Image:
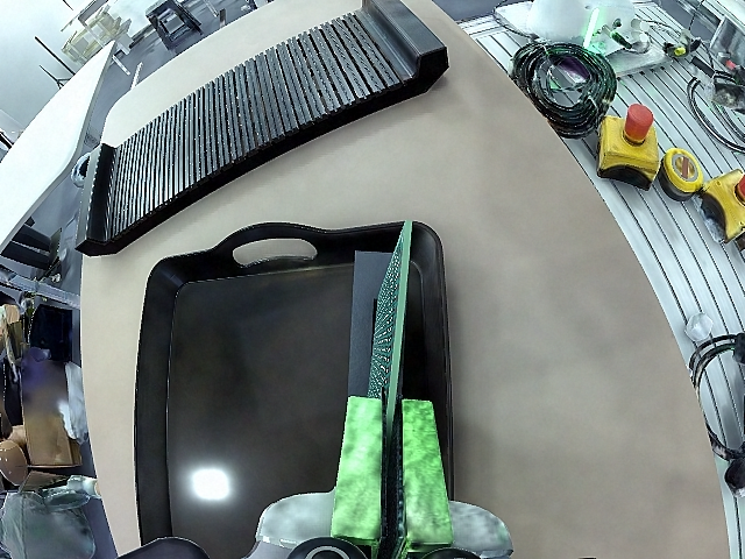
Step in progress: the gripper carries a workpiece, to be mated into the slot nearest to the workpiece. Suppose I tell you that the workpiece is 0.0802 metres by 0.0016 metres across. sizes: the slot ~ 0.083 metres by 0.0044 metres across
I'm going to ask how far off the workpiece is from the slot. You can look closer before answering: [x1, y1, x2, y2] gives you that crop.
[240, 229, 570, 559]
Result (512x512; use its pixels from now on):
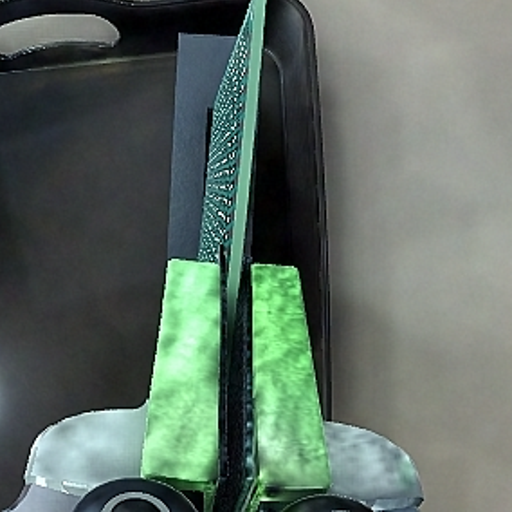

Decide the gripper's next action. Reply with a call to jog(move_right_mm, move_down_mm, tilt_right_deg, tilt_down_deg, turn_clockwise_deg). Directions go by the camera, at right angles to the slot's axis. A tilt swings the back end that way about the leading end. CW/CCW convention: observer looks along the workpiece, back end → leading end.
jog(1.4, 2.6, 1, -1, -3)
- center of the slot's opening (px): (208, 225)
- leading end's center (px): (204, 218)
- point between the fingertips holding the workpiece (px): (226, 314)
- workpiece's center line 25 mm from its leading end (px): (207, 223)
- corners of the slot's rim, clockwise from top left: (207, 107), (219, 108), (209, 340), (196, 340)
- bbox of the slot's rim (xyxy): [196, 107, 219, 340]
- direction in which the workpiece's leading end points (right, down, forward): [-0.04, 0.19, 0.98]
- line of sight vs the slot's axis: 5°

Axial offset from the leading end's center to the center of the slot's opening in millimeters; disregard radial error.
Can't tell exactly from nearly end-on: probably 0 to 12 mm. A side view would help.
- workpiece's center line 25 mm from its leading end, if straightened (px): (208, 222)
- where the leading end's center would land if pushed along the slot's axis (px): (204, 218)
